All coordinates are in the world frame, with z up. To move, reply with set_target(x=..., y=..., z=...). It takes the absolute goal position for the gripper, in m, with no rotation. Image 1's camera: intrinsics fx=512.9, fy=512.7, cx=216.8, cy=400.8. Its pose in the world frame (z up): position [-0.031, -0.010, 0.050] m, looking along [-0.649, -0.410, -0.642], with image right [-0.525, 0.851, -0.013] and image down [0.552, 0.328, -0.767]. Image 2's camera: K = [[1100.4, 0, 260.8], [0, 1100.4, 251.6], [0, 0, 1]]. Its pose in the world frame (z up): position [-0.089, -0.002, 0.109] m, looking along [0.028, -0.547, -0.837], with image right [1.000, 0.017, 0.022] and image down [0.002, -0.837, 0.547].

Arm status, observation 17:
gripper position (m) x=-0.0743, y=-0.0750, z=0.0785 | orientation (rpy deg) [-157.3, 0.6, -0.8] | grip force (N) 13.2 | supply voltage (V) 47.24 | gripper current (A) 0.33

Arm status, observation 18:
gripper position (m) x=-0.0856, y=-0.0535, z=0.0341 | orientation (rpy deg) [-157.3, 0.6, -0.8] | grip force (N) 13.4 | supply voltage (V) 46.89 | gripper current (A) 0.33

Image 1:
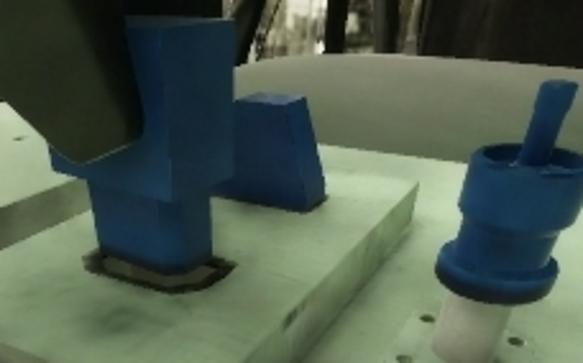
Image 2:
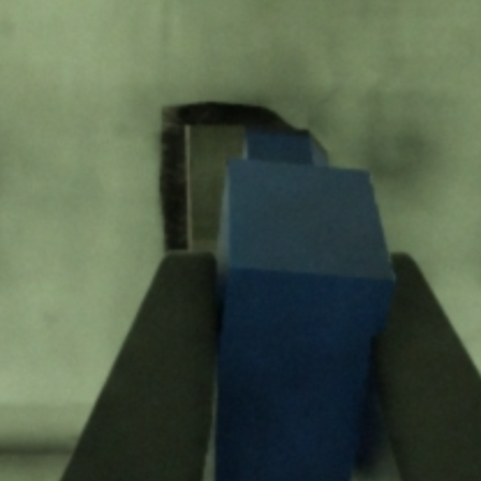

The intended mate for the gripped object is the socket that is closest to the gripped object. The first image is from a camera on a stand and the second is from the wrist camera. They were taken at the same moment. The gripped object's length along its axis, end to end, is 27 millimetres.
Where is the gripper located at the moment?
x=-0.0856, y=-0.0535, z=0.0341
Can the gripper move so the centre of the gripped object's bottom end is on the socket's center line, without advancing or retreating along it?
set_target(x=-0.0894, y=-0.0562, z=0.0341)
